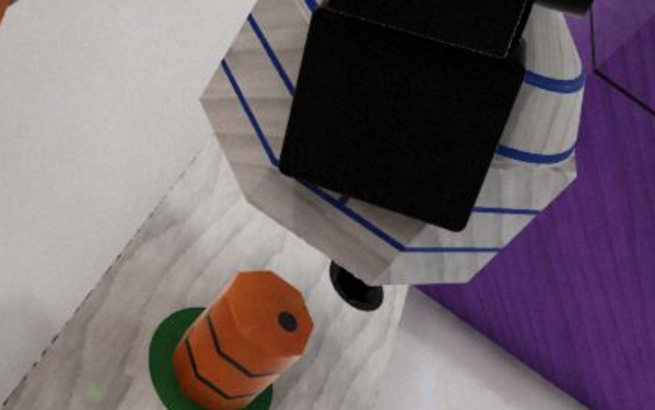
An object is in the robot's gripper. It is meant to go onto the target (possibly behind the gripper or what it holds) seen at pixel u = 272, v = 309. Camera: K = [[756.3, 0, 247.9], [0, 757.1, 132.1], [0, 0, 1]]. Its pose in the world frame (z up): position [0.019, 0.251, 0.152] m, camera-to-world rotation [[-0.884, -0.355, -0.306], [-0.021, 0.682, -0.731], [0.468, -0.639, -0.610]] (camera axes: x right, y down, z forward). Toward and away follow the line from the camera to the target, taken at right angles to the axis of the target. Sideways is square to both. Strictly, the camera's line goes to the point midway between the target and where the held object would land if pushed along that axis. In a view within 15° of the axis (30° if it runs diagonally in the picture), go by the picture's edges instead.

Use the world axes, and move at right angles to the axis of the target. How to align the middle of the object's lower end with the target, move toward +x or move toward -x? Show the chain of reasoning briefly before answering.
Move to the right ≈ 6.7 mm, along [-0.83, 0.56, 0.00]
Move further from the camera ≈ 4.3 mm, along [-0.56, -0.83, 0.00]
x: 6.7 × -0.83 + 4.3 × -0.56 = -8.0 mm
So: -x
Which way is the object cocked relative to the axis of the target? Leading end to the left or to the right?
right
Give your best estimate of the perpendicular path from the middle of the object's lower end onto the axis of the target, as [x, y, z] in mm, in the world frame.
[-8.0, 0.2, 0.0]
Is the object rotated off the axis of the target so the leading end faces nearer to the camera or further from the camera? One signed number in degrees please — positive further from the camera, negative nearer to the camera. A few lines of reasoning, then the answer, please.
If it were straight, the object would be seen about 55° from end-on
It's seen about 60° from end-on
Its tail end leans 60 - 55 = 5° further from the camera, so its leading end points nearer to the camera
So: -5
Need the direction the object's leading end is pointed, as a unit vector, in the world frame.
[0.00, 0.09, -1.00]
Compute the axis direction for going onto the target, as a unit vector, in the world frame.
[0.00, 0.00, -1.00]
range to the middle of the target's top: 12.1 cm
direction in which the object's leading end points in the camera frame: [-0.46, 0.70, 0.54]
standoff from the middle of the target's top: 33.0 mm
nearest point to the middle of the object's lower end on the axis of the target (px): [397, 183]
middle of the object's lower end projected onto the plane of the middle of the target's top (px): [227, 294]
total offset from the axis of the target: 8.0 mm
